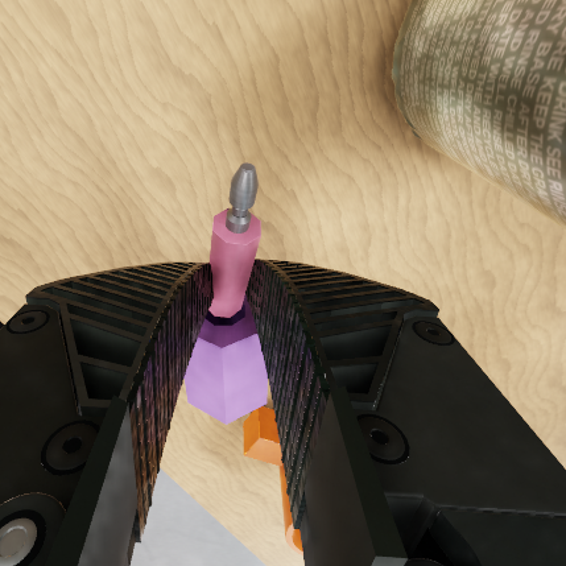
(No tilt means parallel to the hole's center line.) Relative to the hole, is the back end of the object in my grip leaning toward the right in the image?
Yes
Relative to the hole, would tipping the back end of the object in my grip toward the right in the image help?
No
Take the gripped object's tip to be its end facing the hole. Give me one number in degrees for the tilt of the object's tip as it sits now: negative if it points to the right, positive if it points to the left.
+7°
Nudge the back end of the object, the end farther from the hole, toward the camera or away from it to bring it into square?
Away from it
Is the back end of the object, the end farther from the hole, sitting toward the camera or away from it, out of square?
Toward the camera
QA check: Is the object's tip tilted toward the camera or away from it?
The tip is tilted 22° away from the camera.
